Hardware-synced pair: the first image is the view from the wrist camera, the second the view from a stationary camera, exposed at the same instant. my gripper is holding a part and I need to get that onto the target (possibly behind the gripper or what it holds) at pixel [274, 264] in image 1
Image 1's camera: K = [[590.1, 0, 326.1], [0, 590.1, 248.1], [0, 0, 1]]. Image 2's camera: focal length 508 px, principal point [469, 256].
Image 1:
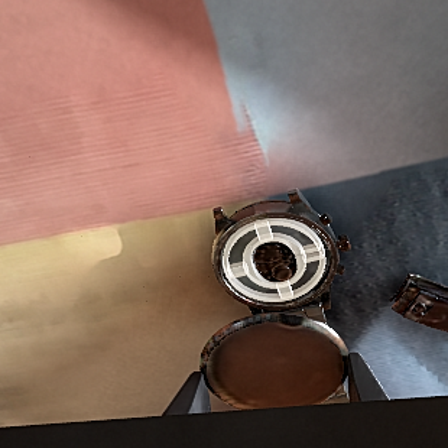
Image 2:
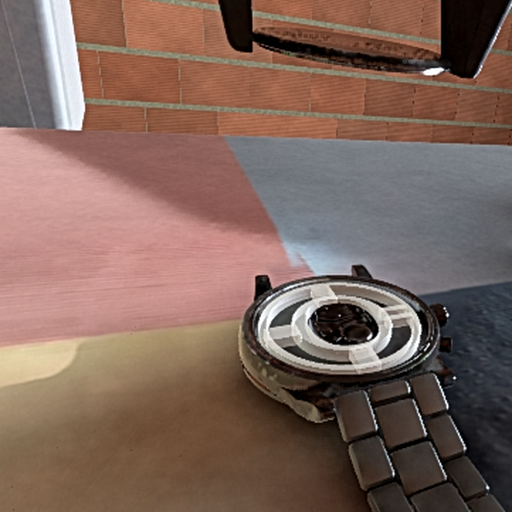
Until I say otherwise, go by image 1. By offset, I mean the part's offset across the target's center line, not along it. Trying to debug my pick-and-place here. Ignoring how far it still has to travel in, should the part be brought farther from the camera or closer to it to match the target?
Farther

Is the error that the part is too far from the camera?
No
